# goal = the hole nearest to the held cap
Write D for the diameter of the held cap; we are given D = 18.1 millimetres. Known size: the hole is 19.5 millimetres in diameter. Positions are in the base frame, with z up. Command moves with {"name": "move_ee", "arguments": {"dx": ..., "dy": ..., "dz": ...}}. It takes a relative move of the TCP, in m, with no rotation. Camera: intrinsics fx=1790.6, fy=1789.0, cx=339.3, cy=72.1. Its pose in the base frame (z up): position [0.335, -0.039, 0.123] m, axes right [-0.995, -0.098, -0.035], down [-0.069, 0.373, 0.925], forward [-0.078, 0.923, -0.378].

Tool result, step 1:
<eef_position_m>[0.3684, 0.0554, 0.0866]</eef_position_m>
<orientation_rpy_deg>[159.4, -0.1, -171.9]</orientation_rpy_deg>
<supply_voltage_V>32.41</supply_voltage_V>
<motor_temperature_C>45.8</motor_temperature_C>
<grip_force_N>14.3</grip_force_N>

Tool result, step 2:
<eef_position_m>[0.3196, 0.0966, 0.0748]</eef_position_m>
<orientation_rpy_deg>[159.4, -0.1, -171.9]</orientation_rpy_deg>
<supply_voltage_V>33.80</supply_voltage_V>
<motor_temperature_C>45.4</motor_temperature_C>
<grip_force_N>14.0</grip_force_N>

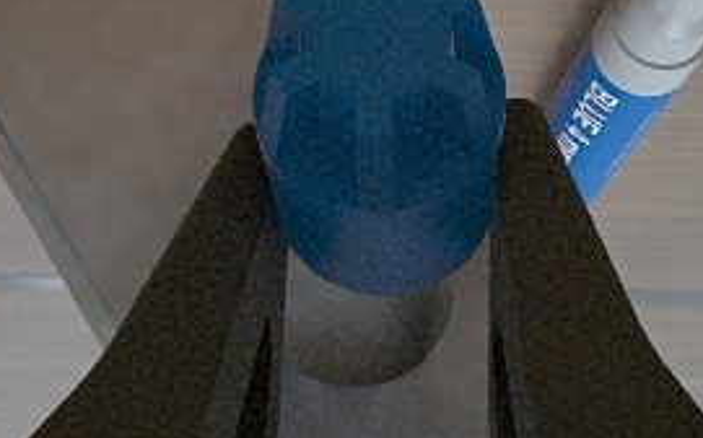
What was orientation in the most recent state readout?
[159.4, -0.1, -171.9]

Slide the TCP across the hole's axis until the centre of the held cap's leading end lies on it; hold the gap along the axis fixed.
{"name": "move_ee", "arguments": {"dx": -0.0003, "dy": 0.0000, "dz": 0.0002}}

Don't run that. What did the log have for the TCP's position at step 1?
[0.3684, 0.0554, 0.0866]
